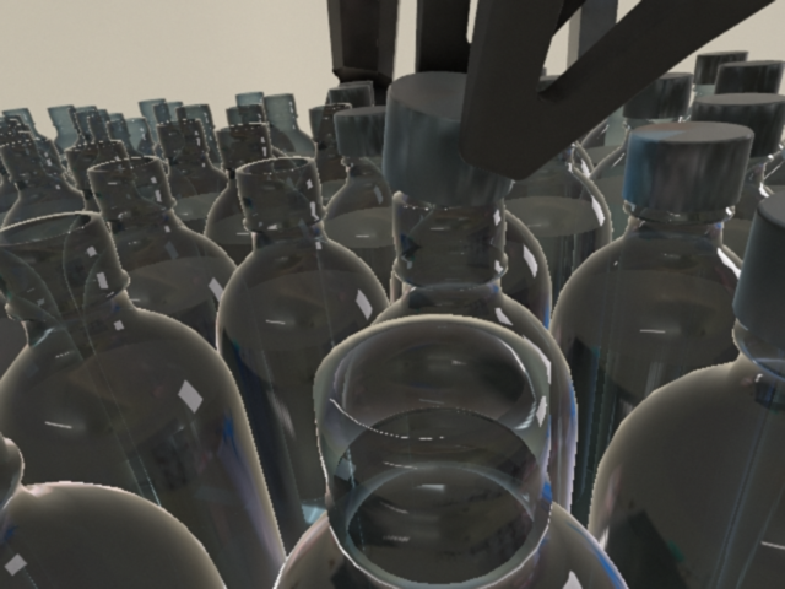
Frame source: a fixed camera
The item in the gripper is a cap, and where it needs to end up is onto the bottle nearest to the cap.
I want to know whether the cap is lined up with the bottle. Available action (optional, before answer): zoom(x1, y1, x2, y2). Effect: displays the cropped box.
zoom(330, 70, 560, 300)
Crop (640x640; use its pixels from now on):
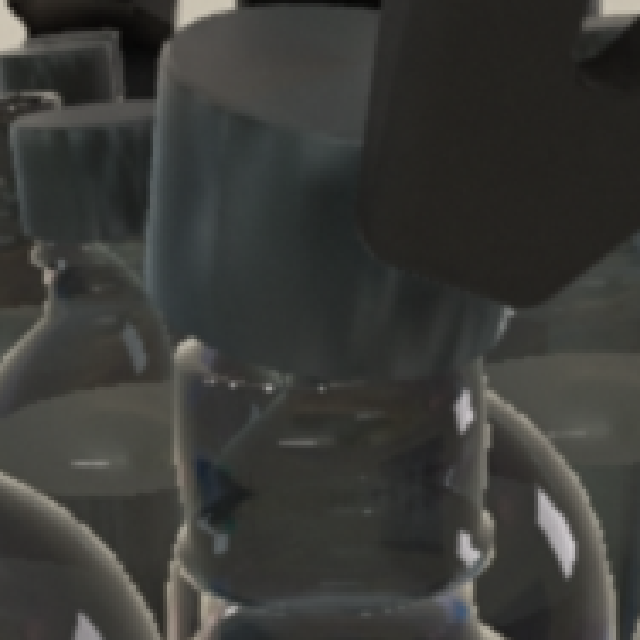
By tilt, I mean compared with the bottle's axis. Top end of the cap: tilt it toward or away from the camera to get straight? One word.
away
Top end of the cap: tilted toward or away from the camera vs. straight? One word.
toward
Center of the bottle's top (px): (325, 346)
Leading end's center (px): (325, 289)
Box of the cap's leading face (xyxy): [145, 214, 505, 381]
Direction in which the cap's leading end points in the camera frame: [-0.08, 0.77, 0.63]
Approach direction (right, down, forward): [0.09, 0.89, 0.45]
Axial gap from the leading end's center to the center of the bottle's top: 4.6 mm
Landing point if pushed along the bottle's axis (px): (327, 347)
